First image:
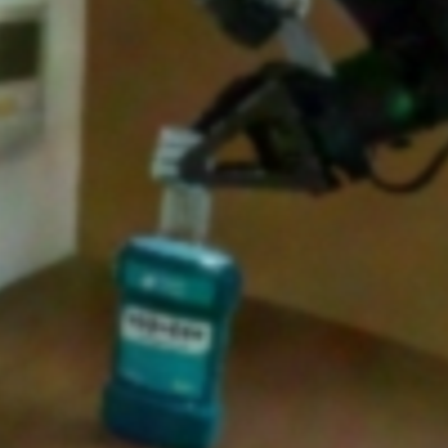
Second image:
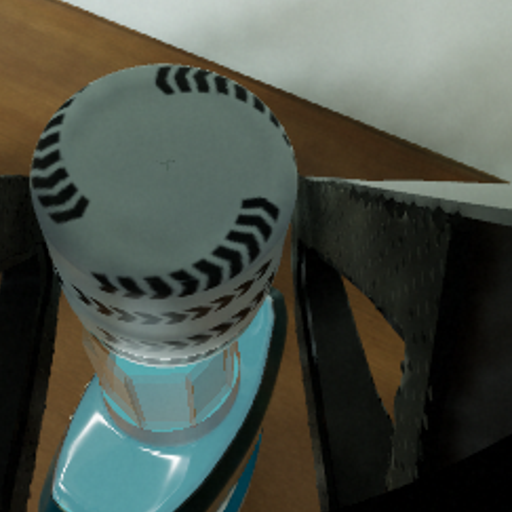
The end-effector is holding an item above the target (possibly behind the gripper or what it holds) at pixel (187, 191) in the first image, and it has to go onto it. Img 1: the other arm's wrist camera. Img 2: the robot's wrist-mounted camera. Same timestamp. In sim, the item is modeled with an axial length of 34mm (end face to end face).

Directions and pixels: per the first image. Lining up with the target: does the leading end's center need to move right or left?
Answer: right

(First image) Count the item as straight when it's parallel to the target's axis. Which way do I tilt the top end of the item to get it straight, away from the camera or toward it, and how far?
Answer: Toward the camera, 5.3 degrees

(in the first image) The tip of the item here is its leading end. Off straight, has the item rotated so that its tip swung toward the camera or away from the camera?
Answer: Toward the camera

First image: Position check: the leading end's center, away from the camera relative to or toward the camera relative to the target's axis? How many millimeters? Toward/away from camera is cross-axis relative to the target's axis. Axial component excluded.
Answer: 0.2 mm away

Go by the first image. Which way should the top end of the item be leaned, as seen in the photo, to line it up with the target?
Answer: Left

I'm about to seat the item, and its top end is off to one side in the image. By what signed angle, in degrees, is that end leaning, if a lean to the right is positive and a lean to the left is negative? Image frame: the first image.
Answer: 7.5°
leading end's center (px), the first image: x=178, y=184
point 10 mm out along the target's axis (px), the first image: x=189, y=176
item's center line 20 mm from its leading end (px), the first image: x=186, y=154
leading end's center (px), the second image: x=168, y=270
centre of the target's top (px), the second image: x=159, y=310
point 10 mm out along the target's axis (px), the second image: x=154, y=280
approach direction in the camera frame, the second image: [-0.02, 0.58, 0.81]
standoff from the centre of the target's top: 3.6 mm
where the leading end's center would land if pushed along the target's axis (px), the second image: x=170, y=280
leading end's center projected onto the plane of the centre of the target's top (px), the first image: x=177, y=190

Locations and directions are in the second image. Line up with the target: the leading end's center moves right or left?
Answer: left

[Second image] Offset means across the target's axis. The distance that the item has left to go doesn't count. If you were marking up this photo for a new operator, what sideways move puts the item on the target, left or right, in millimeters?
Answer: Left, 2.5 mm
